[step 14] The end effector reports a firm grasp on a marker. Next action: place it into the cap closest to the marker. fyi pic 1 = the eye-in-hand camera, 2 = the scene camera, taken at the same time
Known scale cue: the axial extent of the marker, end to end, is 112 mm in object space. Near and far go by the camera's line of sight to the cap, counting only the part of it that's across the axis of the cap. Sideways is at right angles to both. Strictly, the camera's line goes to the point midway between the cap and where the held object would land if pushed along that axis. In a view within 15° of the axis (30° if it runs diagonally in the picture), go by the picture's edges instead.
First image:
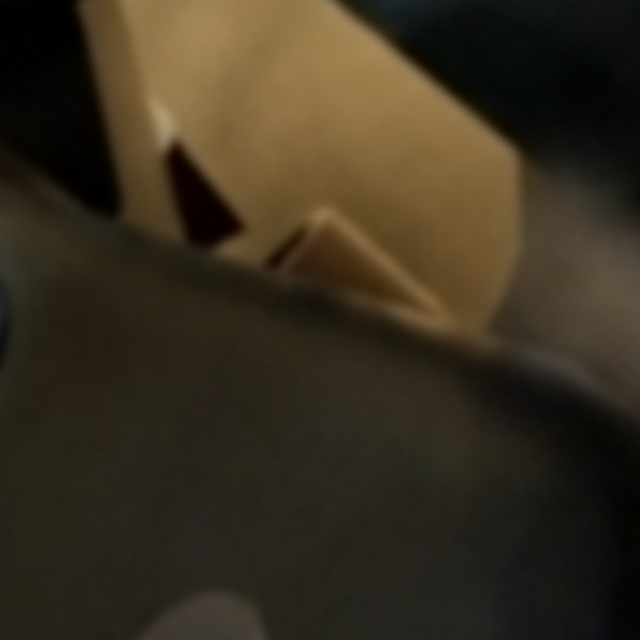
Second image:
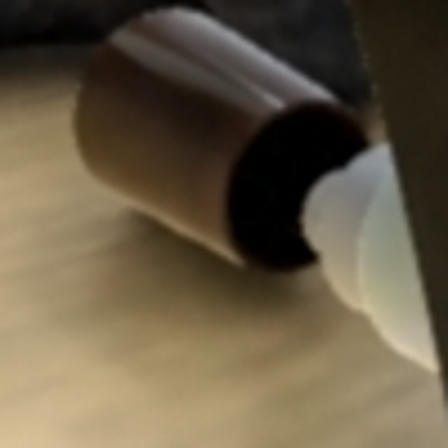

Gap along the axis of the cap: 1.8 mm
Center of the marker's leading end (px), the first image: [226, 259]
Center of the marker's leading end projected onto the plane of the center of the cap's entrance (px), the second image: [280, 199]
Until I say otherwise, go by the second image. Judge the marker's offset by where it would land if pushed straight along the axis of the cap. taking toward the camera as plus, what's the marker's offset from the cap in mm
+1.4 mm
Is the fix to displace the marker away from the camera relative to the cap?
Yes
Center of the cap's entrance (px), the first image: [224, 317]
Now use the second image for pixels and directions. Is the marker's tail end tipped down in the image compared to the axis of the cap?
No
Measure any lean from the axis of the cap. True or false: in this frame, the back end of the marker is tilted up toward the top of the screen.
True
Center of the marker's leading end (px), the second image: [292, 207]
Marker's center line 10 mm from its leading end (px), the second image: [362, 228]
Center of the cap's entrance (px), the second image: [301, 189]
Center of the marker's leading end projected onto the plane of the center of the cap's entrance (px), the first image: [253, 286]
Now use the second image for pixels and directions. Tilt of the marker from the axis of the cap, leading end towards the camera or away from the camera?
Away
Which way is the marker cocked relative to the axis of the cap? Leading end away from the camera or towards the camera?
Away
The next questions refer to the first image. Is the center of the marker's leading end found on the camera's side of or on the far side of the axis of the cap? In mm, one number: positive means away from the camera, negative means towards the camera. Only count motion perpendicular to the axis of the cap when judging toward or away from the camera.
-0.3
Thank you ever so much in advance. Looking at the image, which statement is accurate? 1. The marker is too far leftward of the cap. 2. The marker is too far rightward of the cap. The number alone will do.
2
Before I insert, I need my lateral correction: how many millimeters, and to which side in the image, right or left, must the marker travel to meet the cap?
2.1 mm, left
